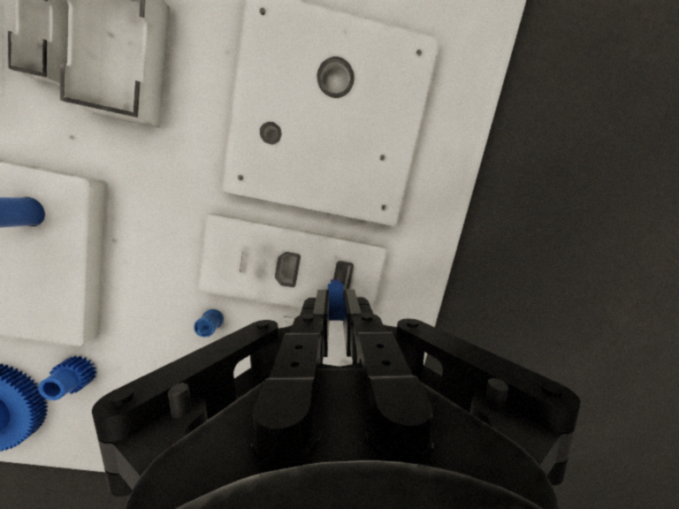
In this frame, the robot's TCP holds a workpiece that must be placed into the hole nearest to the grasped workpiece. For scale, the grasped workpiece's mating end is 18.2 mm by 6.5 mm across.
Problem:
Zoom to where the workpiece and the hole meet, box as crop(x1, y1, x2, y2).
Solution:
crop(290, 250, 390, 350)
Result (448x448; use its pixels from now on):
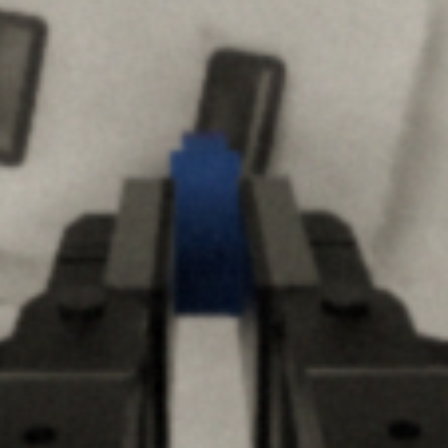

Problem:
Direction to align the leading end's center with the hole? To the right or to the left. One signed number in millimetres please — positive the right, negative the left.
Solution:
+6.0

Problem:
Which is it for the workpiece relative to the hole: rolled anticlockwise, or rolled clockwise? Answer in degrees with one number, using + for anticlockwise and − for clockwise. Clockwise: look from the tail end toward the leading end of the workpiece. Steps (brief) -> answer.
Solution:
Across its leading end, its midline runs from [181, 188] to [225, 188]
Matched to the hole, that would run from [182, 184] to [225, 192]
So it's rolled about 11° anticlockwise
=> +11

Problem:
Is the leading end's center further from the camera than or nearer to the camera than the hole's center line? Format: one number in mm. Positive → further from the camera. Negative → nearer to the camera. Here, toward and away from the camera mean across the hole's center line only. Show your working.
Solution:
Leading end at [203, 188], hole at [234, 130]
Gap along the axis ≈ 3.7 mm
Pushed straight in, it lands at [202, 180]
Its miss has a component of 43.9 px further from the camera
Scale that way ≈ 6.46 px/mm
Offset = 43.9 / 6.46 = 6.8 mm
=> +6.8

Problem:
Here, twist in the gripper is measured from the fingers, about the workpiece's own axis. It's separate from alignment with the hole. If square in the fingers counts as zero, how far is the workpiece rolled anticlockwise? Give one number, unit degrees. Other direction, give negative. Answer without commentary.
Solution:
0

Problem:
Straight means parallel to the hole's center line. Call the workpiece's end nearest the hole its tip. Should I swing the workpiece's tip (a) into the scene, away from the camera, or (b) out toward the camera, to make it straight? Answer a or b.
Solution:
a

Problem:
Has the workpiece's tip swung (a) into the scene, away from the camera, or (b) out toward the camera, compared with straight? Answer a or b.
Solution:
b
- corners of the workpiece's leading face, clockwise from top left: [181, 131], [226, 131], [225, 243], [181, 243]
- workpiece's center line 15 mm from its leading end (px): [205, 237]
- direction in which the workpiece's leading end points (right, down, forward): [-0.03, -0.31, 0.95]
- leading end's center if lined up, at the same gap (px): [236, 136]
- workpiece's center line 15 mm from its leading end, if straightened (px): [208, 224]
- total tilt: 8 degrees
